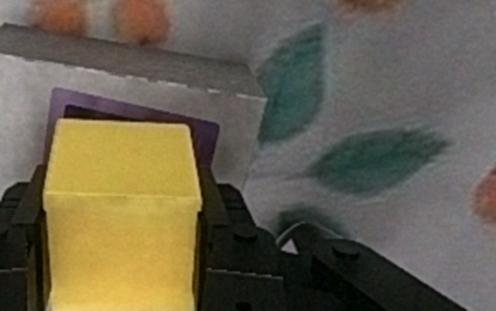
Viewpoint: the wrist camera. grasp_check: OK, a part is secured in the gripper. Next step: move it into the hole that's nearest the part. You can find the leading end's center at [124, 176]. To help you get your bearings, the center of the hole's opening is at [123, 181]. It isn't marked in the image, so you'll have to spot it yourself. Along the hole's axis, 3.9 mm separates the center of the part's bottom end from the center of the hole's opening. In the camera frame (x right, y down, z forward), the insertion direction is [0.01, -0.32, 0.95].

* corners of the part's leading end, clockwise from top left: [56, 117], [189, 116], [185, 229], [65, 230]
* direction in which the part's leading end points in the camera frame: [-0.01, -0.42, 0.91]
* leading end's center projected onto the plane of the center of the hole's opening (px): [124, 169]

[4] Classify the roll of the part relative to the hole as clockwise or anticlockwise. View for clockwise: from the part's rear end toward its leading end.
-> anticlockwise

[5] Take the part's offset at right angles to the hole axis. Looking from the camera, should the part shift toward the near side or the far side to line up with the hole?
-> Far side

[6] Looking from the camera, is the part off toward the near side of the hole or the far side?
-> Near side

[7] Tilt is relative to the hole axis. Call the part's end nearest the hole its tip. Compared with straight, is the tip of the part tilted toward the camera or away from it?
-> The tip is tilted 6° toward the camera.

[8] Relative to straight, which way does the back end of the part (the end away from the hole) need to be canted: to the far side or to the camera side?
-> Camera side
